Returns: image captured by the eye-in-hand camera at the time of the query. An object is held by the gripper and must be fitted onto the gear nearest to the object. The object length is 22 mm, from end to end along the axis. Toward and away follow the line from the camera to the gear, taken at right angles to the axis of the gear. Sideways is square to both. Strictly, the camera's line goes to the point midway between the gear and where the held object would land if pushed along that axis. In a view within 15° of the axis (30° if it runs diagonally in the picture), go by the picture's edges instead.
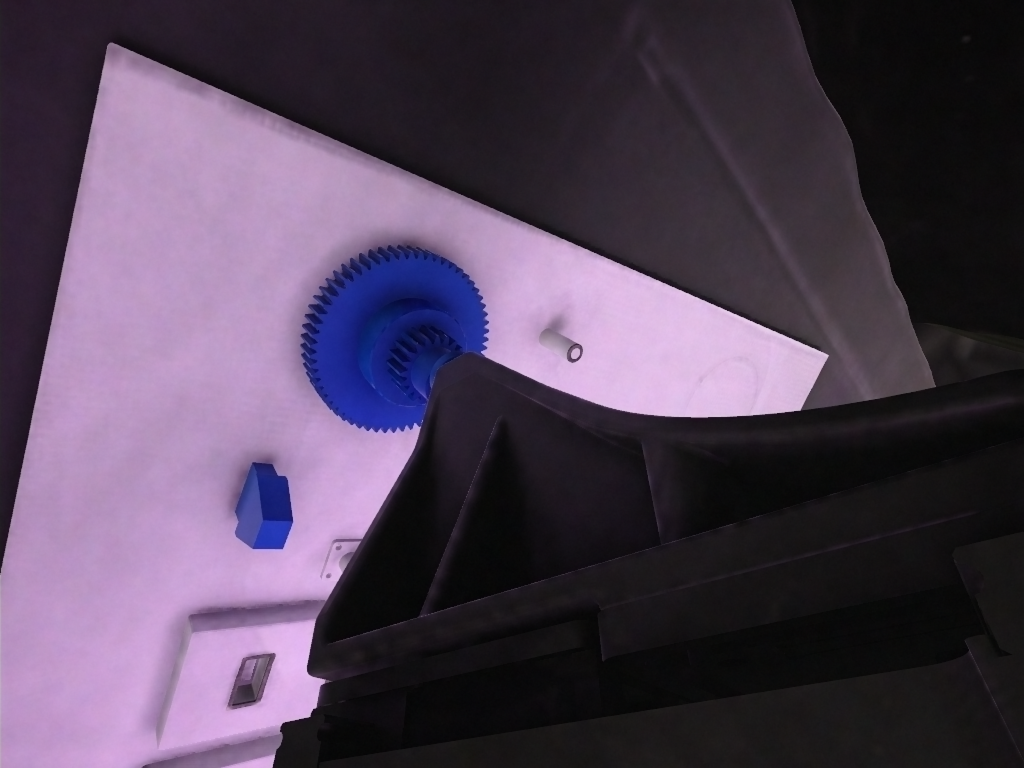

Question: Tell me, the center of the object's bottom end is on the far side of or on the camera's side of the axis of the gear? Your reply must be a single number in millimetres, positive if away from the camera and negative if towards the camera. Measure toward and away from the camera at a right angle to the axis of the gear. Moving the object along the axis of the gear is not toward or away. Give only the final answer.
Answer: -3
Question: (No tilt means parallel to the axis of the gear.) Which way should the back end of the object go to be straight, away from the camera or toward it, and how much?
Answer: Away from the camera, 4 degrees.
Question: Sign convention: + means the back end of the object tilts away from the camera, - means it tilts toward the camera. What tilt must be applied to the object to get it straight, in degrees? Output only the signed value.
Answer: +4
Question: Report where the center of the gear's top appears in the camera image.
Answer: (450, 384)
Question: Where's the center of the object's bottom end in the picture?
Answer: (453, 375)
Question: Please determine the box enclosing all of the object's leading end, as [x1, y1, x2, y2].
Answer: [429, 350, 476, 399]
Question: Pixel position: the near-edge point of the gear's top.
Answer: (433, 370)
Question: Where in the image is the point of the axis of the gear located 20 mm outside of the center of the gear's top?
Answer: (486, 414)
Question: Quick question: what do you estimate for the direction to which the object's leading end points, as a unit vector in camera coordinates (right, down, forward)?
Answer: [-0.51, -0.35, 0.78]
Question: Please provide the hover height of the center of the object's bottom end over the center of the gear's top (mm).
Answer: 2 mm
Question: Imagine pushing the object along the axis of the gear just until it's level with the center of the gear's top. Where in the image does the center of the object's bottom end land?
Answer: (449, 371)
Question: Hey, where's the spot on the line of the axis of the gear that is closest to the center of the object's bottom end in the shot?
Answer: (454, 388)
